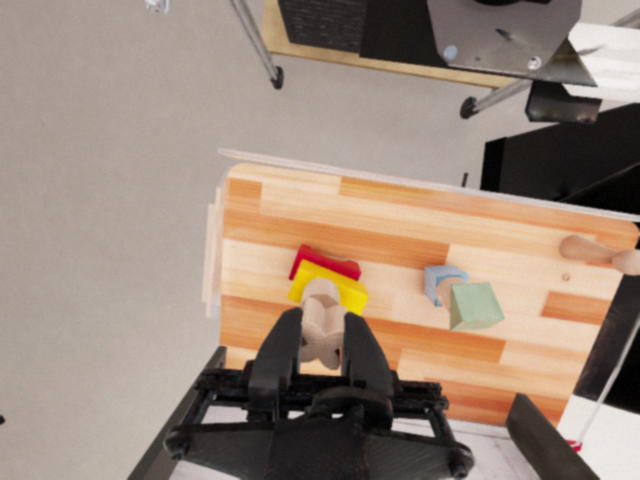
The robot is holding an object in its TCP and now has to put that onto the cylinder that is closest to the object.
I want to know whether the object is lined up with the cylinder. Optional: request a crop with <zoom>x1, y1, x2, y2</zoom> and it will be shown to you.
<zoom>290, 260, 390, 360</zoom>
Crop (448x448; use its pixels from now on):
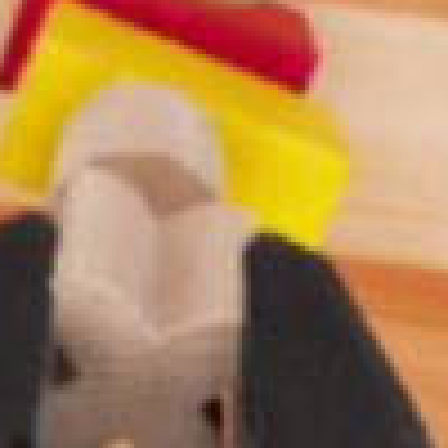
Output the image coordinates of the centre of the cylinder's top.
(133, 235)
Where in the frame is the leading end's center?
(144, 265)
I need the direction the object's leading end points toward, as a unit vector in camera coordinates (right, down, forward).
[0.03, -0.29, 0.96]
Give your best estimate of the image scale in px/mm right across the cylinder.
6.5
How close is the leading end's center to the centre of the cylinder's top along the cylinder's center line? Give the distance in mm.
19.8 mm
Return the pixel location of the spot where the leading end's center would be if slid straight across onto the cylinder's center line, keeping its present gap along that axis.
(128, 305)
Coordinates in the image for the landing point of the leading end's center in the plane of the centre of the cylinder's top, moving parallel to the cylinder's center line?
(147, 199)
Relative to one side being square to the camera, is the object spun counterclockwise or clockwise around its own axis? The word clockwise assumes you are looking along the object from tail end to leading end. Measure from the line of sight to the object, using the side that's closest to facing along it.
Clockwise
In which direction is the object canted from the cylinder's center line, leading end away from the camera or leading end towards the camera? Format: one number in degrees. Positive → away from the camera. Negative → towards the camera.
-5
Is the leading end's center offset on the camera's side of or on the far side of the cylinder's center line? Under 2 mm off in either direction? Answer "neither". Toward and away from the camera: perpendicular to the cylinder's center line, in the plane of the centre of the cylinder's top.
Camera's side
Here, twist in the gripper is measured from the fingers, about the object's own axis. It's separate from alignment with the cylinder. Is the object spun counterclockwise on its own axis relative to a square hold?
No
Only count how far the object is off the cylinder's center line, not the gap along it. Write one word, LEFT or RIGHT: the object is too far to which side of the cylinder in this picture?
RIGHT
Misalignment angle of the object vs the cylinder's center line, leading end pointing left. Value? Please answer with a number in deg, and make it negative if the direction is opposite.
0
